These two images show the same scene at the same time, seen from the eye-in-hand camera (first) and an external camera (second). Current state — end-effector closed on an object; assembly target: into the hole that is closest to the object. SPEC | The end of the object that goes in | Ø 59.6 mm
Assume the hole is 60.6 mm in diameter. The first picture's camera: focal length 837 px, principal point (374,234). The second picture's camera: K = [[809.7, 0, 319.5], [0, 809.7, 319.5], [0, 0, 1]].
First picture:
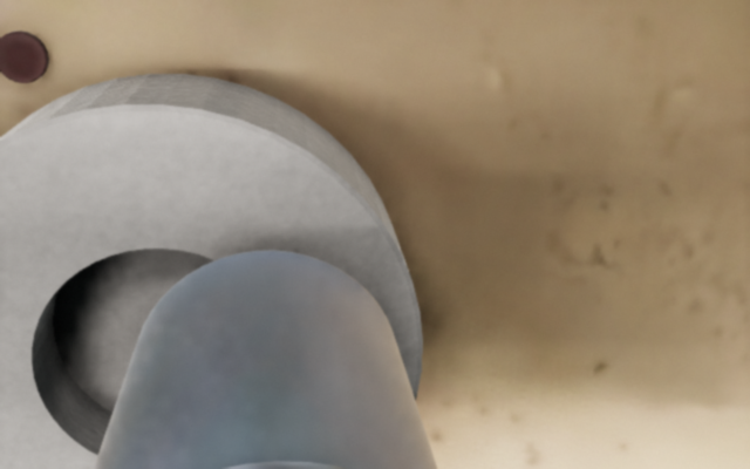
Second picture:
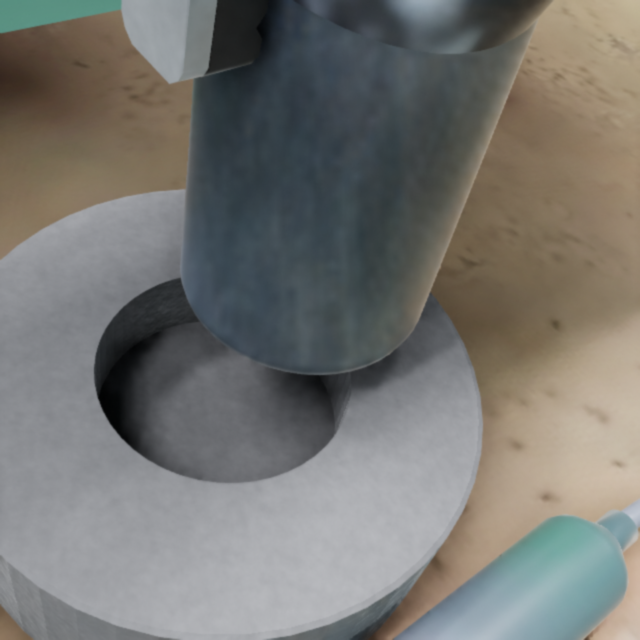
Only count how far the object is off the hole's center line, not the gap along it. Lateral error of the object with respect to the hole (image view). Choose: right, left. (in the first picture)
Right

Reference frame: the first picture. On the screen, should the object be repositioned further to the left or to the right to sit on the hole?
It should be repositioned further to the left.

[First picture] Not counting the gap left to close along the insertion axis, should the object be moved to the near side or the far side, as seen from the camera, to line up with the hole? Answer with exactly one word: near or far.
far

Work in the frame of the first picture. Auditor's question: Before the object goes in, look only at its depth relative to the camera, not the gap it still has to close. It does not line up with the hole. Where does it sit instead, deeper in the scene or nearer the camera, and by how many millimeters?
Nearer the camera, 9.0 mm

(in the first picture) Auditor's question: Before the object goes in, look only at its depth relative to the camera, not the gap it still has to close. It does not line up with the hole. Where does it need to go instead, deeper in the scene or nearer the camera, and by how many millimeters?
Deeper in the scene, 9.0 mm

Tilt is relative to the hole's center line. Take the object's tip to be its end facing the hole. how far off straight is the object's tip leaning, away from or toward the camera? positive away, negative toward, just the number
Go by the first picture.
+2.2°
